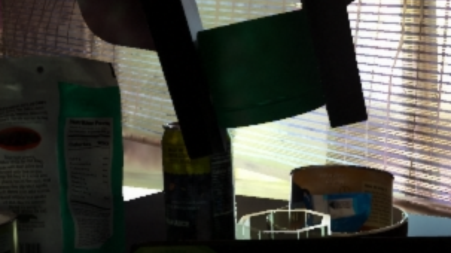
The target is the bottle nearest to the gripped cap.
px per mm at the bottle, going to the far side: 1.2
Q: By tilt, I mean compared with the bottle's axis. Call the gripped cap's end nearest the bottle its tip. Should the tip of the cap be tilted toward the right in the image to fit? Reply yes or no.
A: no
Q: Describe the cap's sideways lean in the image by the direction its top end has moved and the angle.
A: Left, 10°
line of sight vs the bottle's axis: 76 degrees
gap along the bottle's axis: 22.4 mm
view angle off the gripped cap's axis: 82 degrees
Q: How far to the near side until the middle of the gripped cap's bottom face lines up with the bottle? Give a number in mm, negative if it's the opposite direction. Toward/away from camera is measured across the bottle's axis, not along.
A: 1.2
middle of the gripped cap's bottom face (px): [270, 113]
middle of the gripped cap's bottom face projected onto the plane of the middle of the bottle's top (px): [274, 219]
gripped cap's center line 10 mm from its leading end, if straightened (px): [268, 65]
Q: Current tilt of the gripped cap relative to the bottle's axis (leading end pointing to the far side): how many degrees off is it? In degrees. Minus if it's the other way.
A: 3
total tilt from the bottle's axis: 10 degrees
